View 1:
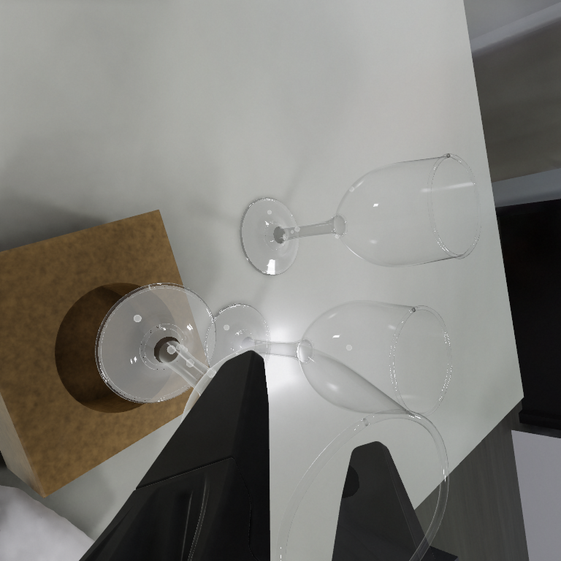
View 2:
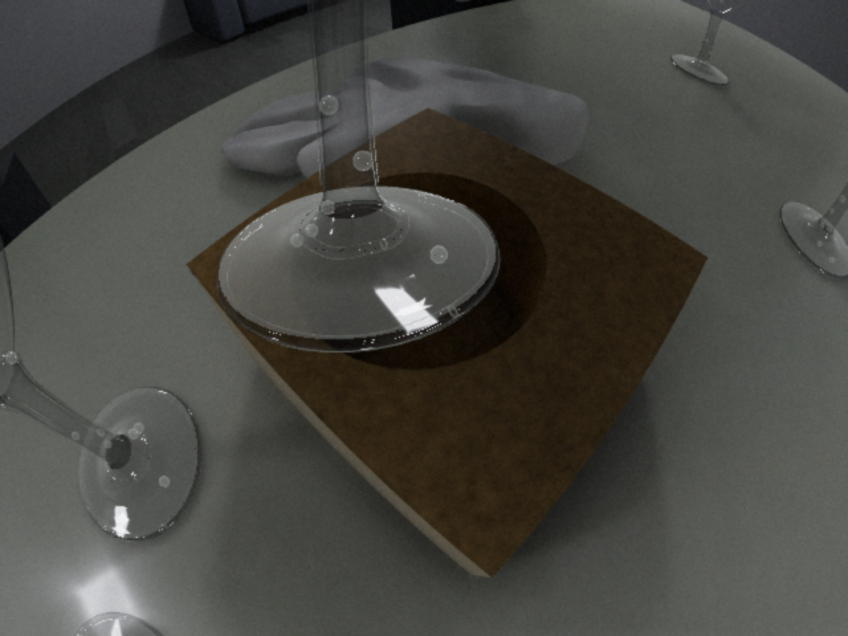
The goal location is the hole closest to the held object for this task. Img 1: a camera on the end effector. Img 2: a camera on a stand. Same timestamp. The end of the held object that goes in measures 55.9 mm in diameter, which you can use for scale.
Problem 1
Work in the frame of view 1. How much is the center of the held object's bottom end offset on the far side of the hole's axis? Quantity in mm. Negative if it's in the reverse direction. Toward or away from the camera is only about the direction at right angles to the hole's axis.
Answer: 13.2
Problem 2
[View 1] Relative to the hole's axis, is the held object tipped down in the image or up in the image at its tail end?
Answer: Down
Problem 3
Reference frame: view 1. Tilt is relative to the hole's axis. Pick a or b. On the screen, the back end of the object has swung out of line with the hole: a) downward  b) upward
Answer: a
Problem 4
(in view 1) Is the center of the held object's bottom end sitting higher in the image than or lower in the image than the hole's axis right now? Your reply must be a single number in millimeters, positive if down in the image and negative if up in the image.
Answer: -3.6
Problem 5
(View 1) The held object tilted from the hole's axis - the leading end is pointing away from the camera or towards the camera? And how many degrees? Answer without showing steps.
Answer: 7 degrees away
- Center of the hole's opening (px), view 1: (122, 347)
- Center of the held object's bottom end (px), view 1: (158, 342)
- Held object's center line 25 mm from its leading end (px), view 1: (179, 360)
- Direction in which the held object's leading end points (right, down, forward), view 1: [-0.54, -0.18, 0.82]
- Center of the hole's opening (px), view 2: (416, 251)
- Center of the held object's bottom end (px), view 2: (356, 254)
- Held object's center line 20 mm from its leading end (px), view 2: (347, 158)
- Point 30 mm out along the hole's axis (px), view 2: (408, 136)
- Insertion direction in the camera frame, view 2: [0.04, 0.55, 0.83]
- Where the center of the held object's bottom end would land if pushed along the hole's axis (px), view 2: (362, 279)
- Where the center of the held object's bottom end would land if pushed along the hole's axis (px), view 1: (149, 341)
